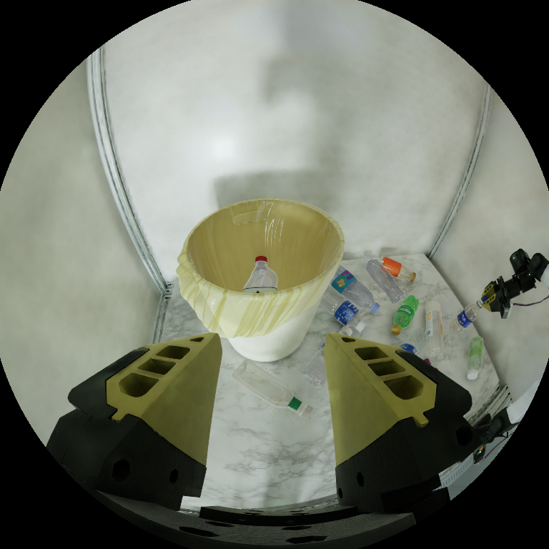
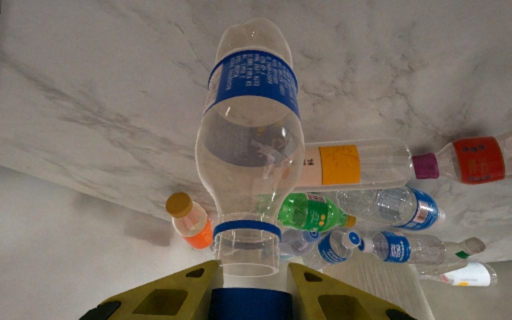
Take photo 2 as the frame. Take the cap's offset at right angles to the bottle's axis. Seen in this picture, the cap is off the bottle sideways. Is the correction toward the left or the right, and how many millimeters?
Toward the left, 1.9 mm
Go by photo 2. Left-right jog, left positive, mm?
1.9 mm
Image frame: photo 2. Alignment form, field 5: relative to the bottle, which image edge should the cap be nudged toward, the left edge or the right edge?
Left edge
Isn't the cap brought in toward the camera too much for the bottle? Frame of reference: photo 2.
Yes
